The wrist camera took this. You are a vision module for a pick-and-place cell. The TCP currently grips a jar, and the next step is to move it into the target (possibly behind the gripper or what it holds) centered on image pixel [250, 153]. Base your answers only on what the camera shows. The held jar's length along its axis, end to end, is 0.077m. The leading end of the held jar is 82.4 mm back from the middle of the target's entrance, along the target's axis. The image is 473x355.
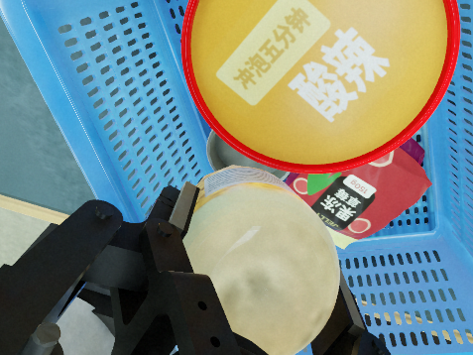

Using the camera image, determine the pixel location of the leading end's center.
(237, 220)
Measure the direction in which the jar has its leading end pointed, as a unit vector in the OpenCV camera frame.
[-0.12, -0.04, 0.99]
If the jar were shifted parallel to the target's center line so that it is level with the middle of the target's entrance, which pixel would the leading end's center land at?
(253, 148)
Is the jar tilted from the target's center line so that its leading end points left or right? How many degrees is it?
Left, 9.6°
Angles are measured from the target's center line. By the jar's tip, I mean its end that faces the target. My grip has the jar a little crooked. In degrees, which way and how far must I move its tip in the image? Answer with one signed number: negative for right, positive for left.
-9.6°
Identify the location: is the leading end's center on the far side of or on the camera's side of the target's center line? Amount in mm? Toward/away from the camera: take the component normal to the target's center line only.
Camera's side, 5.1 mm
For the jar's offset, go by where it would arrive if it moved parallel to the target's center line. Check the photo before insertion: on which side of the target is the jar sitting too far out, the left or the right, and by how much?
The right, 1.2 mm
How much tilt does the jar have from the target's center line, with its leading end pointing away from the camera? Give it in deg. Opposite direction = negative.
24.8
